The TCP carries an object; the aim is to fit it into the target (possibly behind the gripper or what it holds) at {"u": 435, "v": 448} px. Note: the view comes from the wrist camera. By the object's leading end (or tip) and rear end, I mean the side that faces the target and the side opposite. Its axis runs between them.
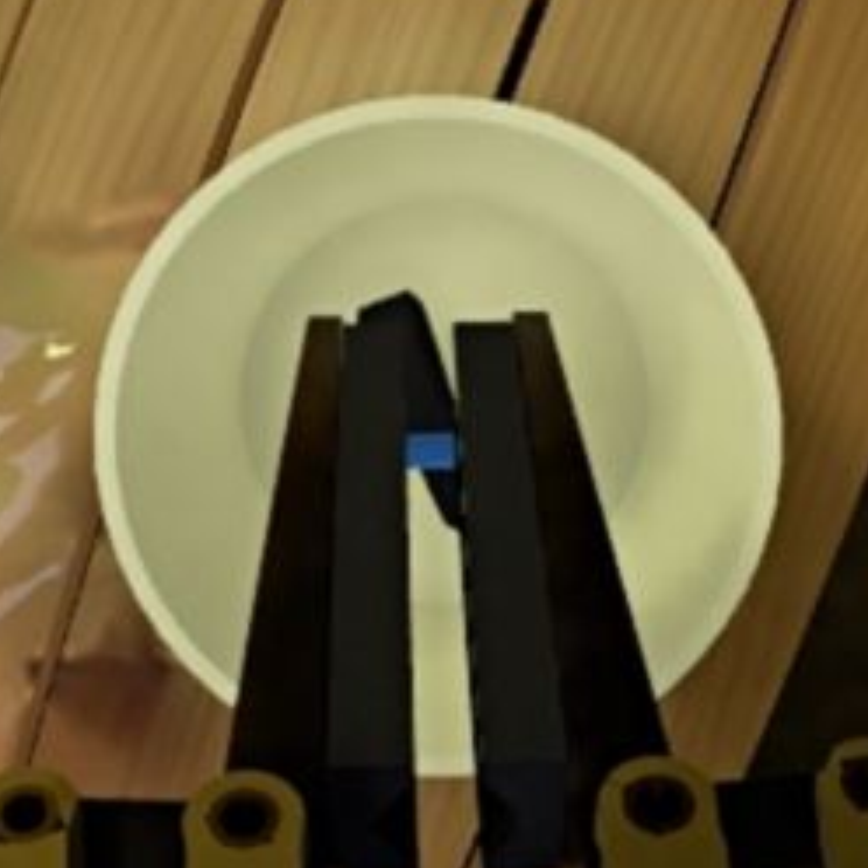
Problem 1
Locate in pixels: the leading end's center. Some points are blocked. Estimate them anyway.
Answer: [430, 448]
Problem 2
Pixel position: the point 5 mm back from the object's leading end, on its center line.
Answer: [430, 454]
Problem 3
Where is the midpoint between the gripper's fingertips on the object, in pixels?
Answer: [429, 395]
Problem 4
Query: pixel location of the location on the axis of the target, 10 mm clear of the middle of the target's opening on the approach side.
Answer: [433, 459]
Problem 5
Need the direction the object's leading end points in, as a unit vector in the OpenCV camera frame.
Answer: [-0.09, -0.03, 1.00]
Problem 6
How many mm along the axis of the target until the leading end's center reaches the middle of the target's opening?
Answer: Can't tell exactly when looking along the axis: roughly 0 to 10 mm. A side view would help.
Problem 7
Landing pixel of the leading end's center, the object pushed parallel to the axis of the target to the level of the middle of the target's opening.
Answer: [431, 445]
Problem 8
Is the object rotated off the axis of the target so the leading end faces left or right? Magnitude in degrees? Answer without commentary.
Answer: left, 2 degrees
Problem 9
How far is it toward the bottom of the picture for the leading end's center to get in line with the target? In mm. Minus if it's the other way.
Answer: 0.4
